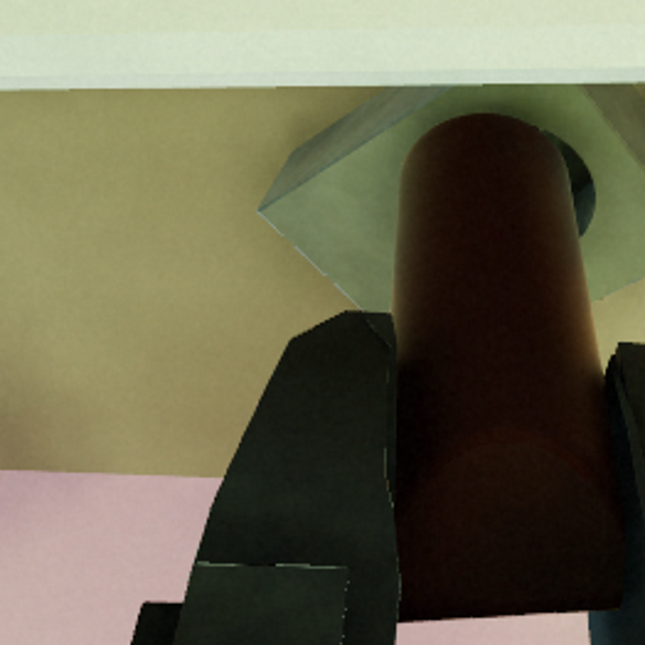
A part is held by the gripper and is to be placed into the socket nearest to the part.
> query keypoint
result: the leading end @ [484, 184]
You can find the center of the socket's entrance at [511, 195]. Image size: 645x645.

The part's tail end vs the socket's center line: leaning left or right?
Right
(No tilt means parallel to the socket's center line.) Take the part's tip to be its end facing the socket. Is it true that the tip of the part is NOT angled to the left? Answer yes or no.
no
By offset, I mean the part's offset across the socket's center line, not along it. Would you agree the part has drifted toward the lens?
Yes
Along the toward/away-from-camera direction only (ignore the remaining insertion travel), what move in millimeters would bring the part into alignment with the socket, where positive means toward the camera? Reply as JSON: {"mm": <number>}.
{"mm": -5}
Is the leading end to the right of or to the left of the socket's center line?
Left
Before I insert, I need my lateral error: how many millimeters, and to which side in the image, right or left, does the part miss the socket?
5 mm, left
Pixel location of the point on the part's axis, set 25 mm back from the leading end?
[489, 285]
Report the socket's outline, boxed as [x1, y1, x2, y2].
[428, 121, 595, 261]
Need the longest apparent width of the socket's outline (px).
170
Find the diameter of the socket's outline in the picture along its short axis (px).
137
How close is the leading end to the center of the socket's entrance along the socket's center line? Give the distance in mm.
6 mm
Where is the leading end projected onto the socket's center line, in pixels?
[506, 216]
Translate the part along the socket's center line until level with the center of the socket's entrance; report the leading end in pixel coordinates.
[490, 164]
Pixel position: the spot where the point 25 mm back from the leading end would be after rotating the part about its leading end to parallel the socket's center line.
[454, 284]
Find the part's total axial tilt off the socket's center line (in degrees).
11.3
